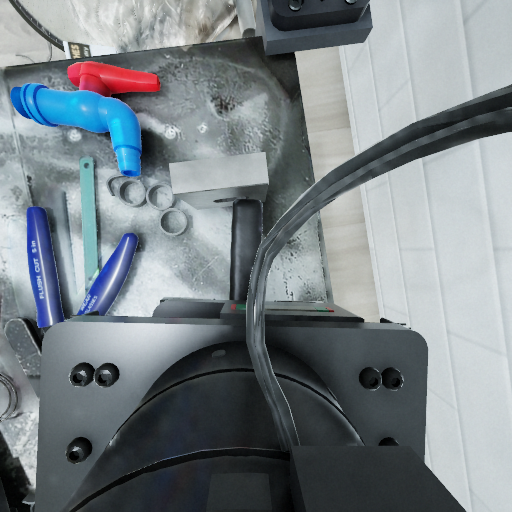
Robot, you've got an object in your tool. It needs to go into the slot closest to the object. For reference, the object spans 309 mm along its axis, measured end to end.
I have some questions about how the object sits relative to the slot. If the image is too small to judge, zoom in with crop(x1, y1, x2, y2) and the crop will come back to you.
crop(170, 180, 330, 340)
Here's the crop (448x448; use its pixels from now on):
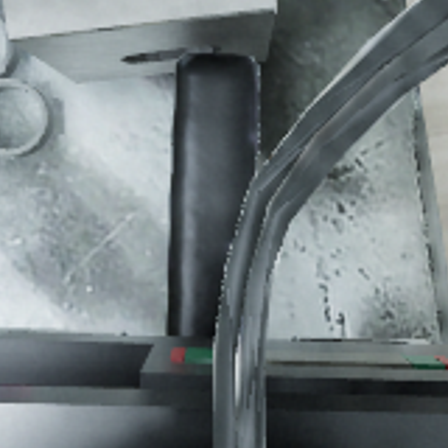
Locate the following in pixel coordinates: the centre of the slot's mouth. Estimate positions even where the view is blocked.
[171, 54]
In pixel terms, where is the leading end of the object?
[218, 53]
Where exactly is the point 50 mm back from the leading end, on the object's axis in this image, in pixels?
[210, 262]
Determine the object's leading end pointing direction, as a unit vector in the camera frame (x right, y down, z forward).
[0.04, -1.00, -0.03]
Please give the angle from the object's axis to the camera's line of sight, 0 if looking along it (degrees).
77.3 deg
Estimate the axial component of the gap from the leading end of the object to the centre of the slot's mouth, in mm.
3.5 mm
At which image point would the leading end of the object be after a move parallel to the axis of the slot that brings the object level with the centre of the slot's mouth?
[216, 39]
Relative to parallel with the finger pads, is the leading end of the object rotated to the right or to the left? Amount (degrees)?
Left, 0.2 deg
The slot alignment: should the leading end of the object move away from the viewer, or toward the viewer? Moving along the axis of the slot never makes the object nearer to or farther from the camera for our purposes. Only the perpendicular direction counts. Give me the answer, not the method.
Away
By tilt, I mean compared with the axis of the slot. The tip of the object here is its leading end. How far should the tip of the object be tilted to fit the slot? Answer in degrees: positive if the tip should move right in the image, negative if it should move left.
-8.9°
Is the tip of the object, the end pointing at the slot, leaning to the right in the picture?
Yes
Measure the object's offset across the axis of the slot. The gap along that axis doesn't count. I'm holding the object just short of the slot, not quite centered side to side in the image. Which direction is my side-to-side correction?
Leftward.
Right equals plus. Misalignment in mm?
11.5 mm
